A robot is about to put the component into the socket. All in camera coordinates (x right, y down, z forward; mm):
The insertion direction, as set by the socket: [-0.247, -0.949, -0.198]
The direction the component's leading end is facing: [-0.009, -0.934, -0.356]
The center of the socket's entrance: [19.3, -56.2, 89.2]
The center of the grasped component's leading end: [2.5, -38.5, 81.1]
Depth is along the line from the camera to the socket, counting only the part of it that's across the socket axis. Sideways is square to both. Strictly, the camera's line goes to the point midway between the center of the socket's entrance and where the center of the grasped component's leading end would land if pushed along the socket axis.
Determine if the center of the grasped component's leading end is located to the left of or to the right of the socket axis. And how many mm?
18 mm left
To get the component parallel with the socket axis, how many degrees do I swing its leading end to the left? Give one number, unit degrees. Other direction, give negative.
15
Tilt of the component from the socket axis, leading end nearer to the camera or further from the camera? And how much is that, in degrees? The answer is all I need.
7 degrees nearer
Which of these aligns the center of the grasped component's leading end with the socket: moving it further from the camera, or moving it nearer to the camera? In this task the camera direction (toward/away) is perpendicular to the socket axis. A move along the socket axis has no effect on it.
further
